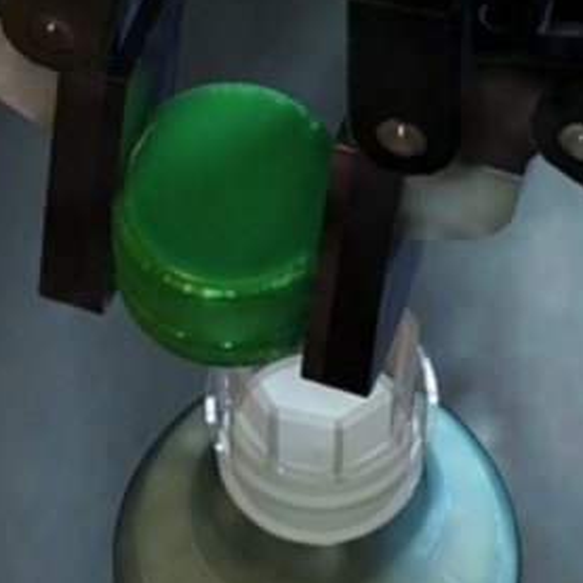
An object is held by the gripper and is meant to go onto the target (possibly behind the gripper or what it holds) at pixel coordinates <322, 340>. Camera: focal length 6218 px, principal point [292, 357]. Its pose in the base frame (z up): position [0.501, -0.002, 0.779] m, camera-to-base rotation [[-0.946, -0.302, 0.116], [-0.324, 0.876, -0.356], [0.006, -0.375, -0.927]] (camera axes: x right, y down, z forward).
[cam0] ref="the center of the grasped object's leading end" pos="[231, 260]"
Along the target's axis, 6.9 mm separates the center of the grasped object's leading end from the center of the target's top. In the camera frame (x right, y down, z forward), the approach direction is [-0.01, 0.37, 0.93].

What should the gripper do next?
Move the object 9.9 mm to the right and 6.4 mm toward the viewer. Then push it straight on.

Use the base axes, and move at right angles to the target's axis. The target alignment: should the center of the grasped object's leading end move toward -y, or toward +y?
+y

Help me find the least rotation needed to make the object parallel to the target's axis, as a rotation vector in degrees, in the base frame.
[0, 0, 0]

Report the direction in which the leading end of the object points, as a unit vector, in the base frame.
[0.00, 0.00, -1.00]
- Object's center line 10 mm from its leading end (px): [230, 223]
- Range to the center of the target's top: 66.6 cm
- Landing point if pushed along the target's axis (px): [231, 284]
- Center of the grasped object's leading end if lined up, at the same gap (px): [323, 316]
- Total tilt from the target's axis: 0.3 degrees
